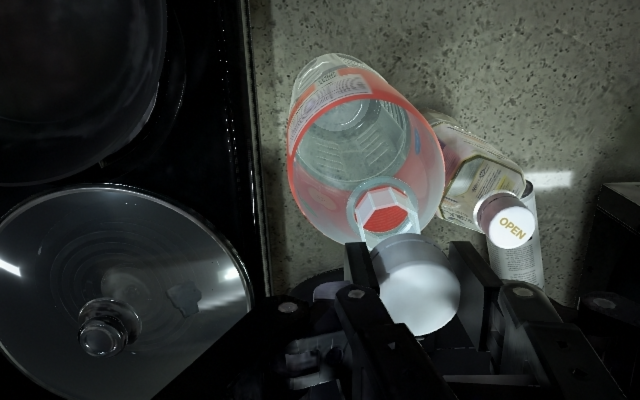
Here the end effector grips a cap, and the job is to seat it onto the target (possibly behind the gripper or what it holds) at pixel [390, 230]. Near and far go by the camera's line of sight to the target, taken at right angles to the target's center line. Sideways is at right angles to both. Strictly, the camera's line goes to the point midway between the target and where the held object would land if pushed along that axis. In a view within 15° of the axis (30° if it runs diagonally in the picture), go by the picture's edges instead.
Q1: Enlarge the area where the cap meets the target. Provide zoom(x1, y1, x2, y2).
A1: zoom(300, 160, 460, 320)
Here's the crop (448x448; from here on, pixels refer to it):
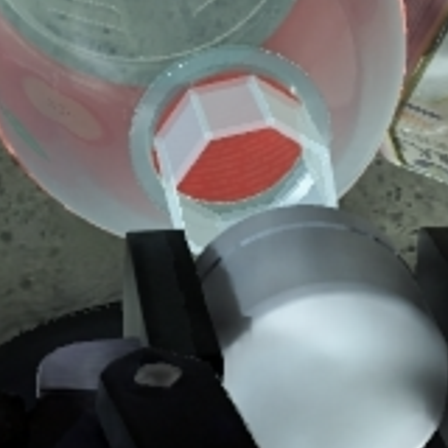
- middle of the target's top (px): (252, 198)
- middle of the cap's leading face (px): (294, 306)
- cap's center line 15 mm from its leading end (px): (319, 372)
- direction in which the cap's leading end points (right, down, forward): [-0.04, -0.40, 0.92]
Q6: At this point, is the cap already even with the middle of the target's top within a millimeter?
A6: no
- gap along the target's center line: 0.0214 m
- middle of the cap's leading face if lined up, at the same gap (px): (281, 271)
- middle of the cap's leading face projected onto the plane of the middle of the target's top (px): (264, 230)
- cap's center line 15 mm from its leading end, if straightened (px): (319, 370)
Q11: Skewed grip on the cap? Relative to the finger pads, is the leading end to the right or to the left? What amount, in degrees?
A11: left, 1°
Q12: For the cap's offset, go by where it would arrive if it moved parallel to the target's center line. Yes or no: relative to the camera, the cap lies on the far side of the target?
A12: Yes
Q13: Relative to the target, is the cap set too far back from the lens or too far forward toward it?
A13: Too far back from the lens, 5.8 mm.
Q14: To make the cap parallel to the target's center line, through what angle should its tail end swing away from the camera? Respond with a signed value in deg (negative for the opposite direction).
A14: -1
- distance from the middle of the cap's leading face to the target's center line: 0.0058 m
